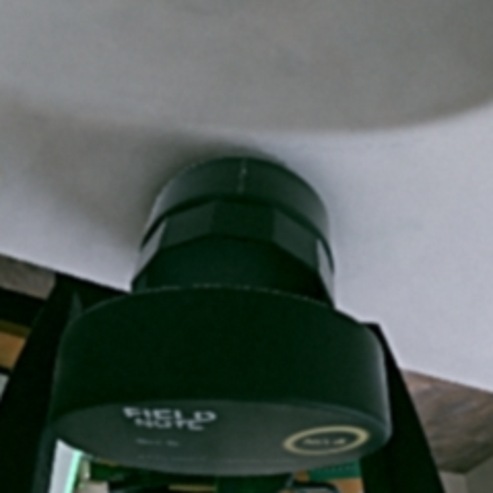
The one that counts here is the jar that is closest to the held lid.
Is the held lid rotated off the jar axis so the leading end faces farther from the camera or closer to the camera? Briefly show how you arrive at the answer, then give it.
If it were straight, the held lid would be seen about 54° from end-on
It's seen about 68° from end-on
Its tail end leans 68 - 54 = 14° farther from the camera, so its leading end points closer to the camera
=> Closer
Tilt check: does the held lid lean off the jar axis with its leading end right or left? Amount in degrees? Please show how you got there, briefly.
Leading end at (220, 365)
10 mm back along its center line: (219, 407)
If it were straight, that would be at (216, 402)
The difference has a component of 3.8 px right
At about 4.57 px/mm, that's 3.8 / 4.57 = 0.8 mm
Its tail end leans asin(0.8 / 10) = 5° that way, so its leading end points left
=> Left, 5°
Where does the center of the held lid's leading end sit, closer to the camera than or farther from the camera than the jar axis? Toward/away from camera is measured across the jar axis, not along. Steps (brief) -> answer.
Leading end at (220, 365), jar at (230, 315)
Gap along the axis ≈ 38.0 mm
Pushed straight on, it lands at (234, 255)
Its miss has a component of 59.9 px closer to the camera
Scale that way ≈ 2.37 px/mm
Offset = 59.9 / 2.37 = 25.3 mm
=> Closer
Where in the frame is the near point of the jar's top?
(240, 235)
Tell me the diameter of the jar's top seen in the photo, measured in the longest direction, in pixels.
204 px
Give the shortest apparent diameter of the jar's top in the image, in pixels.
138 px
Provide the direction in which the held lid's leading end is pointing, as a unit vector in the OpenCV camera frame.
[-0.03, -0.88, 0.48]
